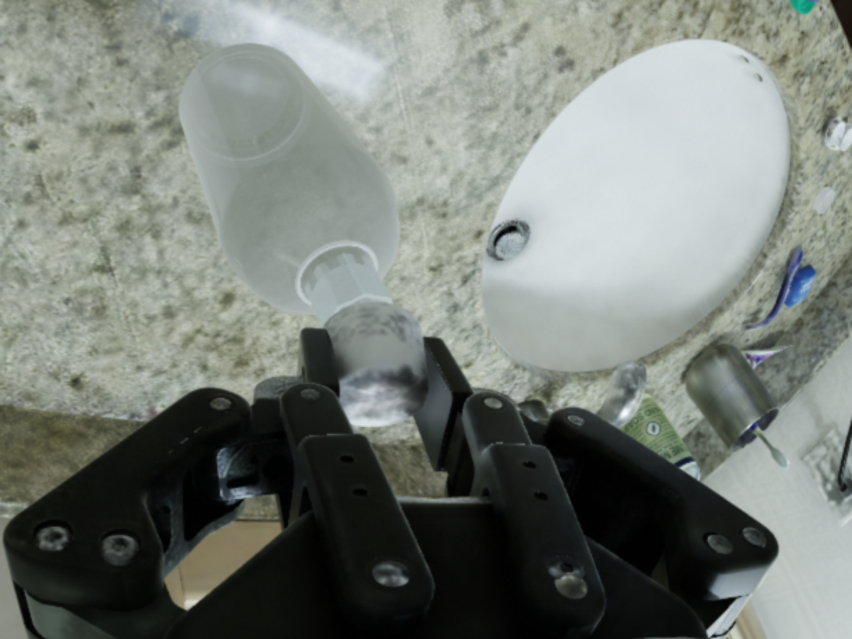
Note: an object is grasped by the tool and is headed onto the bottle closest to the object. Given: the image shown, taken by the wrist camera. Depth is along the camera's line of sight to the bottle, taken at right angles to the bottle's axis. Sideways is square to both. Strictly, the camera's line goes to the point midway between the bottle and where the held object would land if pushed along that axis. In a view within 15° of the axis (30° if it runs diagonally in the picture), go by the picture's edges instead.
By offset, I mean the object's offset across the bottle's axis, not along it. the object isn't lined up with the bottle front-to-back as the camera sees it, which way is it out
forward, toward the camera

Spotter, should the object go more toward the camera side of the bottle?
No
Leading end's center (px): [371, 335]
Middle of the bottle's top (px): [361, 323]
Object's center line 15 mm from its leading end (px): [374, 380]
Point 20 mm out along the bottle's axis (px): [385, 373]
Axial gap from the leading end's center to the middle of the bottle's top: 8.1 mm
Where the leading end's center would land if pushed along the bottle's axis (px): [361, 316]
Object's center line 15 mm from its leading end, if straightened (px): [390, 375]
